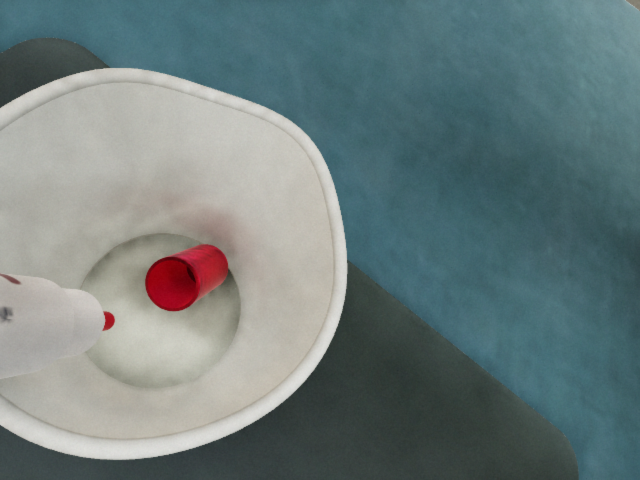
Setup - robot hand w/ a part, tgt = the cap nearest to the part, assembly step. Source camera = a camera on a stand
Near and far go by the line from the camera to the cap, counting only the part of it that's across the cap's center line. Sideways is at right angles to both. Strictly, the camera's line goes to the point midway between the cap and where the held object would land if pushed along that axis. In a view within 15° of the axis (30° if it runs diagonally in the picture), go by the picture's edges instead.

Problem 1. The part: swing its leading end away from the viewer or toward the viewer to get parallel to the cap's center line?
toward

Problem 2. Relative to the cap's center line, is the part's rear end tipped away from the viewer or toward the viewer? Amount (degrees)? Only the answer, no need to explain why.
9° toward

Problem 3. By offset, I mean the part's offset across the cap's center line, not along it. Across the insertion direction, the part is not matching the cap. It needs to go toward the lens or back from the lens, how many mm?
Toward the lens, 2.5 mm.

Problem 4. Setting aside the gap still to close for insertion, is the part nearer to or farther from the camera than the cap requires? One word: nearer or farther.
farther

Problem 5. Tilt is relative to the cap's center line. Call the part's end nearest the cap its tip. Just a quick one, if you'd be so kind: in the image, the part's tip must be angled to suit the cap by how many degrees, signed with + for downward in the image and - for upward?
-13°

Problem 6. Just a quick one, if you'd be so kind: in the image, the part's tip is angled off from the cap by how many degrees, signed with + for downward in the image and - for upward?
+13°

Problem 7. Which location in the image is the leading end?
[108, 320]

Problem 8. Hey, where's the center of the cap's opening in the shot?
[172, 284]

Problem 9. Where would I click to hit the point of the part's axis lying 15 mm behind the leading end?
[64, 322]

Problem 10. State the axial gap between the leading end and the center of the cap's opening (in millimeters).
29.4

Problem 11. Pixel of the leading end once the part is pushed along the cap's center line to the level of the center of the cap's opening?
[165, 290]

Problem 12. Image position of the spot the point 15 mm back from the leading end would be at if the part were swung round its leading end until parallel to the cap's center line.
[61, 345]
